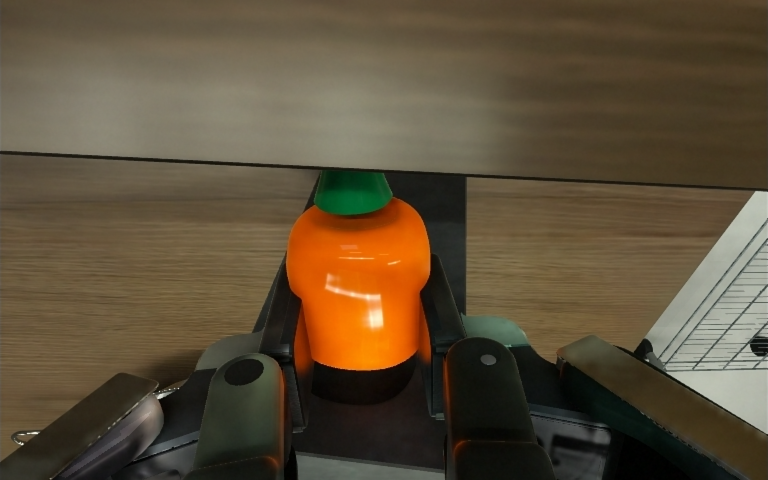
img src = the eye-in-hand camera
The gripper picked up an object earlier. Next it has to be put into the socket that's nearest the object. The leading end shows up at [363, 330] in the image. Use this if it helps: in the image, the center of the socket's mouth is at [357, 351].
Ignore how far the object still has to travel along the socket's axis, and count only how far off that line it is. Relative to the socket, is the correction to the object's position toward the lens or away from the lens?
Away from the lens
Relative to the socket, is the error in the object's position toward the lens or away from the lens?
Toward the lens
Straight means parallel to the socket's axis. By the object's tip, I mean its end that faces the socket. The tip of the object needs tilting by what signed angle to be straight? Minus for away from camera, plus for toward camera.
-12°
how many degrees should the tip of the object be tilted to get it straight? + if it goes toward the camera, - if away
-12°
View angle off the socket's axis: 35 degrees
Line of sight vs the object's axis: 49 degrees
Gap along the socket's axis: 2.00 cm
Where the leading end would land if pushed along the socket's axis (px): [367, 373]
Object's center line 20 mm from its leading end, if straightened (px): [359, 276]
